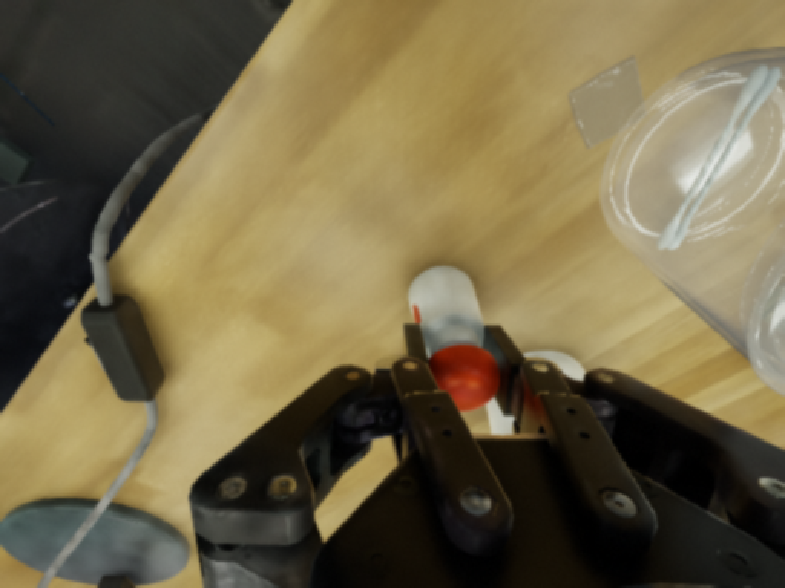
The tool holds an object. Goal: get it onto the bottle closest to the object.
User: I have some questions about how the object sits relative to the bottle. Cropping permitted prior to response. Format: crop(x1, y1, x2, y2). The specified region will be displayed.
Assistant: crop(370, 290, 530, 450)
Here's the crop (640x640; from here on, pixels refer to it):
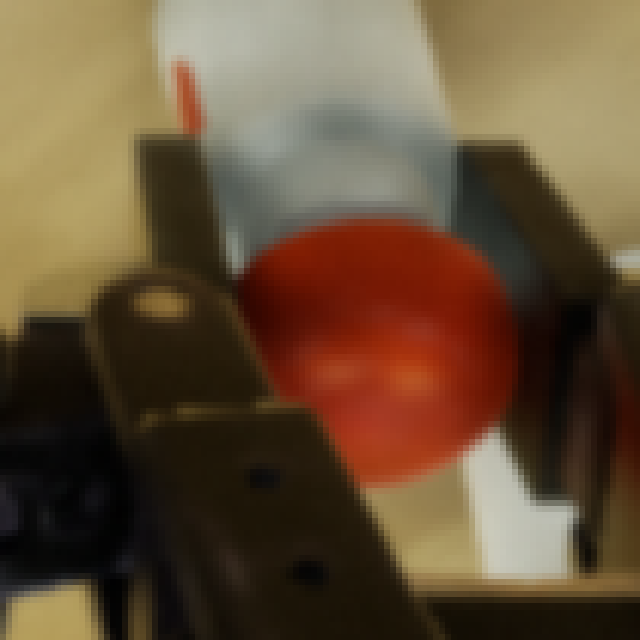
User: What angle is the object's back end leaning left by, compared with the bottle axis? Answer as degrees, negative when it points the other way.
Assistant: 1
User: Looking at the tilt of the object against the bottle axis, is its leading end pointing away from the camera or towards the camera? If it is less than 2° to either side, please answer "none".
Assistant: none
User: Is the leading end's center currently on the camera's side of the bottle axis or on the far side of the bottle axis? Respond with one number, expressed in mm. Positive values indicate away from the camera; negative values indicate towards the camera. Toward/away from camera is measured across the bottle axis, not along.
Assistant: -3.2
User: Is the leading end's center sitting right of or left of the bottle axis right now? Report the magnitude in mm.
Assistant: Left, 0.3 mm
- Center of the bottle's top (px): (347, 279)
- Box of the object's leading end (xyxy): [206, 215, 507, 434]
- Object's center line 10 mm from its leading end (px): (374, 407)
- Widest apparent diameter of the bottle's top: 210 px
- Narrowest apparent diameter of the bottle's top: 151 px
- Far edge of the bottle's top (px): (364, 350)
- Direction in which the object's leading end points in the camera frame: [-0.02, -0.55, 0.84]
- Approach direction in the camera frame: [-0.03, -0.55, 0.83]
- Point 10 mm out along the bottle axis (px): (364, 348)
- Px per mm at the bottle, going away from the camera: 6.9
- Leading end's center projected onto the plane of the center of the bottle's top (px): (339, 258)
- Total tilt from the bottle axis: 1°
